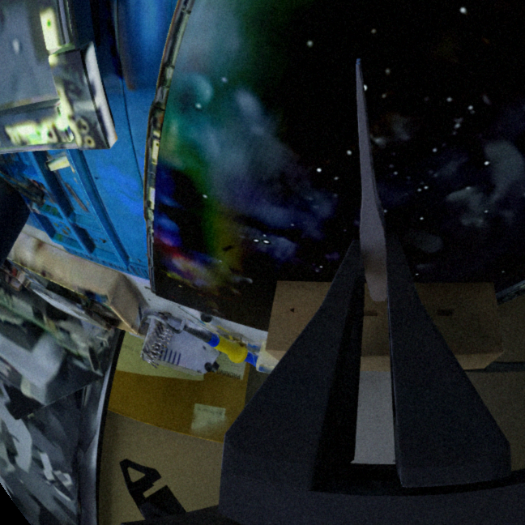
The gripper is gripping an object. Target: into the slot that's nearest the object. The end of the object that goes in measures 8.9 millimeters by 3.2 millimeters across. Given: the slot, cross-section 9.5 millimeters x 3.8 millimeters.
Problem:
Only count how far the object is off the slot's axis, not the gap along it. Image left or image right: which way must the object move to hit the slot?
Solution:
Image left

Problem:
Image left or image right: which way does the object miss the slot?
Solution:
Image right

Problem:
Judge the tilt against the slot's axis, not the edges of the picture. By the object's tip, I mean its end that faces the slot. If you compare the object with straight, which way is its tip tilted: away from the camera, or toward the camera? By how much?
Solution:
Away from the camera, 6 degrees

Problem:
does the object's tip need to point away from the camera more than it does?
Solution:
no

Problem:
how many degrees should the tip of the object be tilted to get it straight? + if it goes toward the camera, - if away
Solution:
+6°

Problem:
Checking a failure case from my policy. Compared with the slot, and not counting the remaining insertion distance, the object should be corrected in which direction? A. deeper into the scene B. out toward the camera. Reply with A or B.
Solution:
B

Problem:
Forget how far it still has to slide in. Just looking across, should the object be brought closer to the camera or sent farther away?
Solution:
closer
